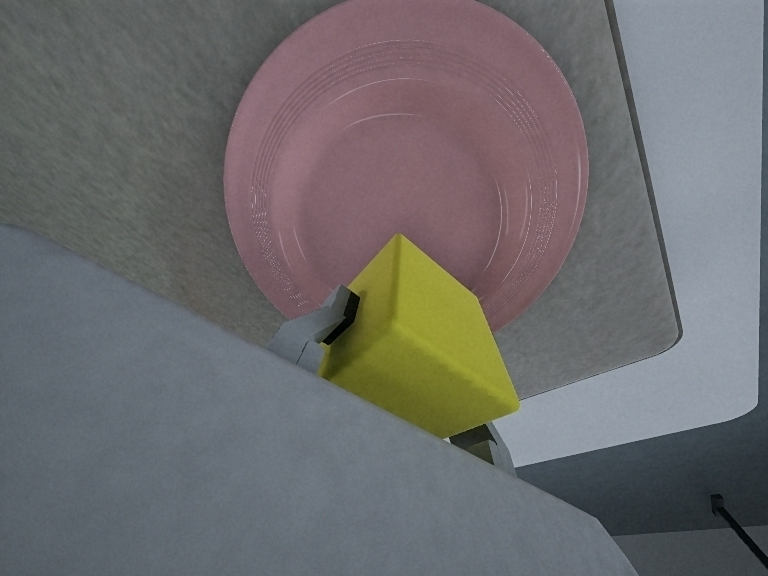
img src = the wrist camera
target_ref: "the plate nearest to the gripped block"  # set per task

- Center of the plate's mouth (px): (397, 246)
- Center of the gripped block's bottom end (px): (402, 299)
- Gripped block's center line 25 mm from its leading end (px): (401, 330)
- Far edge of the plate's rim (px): (400, 355)
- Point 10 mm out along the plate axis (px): (397, 254)
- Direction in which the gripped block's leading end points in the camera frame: [0.08, -0.57, 0.81]
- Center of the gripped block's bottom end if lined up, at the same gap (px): (397, 262)
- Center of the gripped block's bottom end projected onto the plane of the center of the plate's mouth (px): (401, 281)
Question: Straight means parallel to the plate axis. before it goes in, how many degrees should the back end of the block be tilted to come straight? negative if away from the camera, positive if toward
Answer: +2°
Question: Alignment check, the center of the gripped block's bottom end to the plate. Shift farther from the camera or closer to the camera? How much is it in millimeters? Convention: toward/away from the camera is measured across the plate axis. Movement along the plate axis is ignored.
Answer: 24.2 mm closer
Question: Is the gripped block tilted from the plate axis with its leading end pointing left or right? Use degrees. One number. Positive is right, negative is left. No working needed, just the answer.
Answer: +2
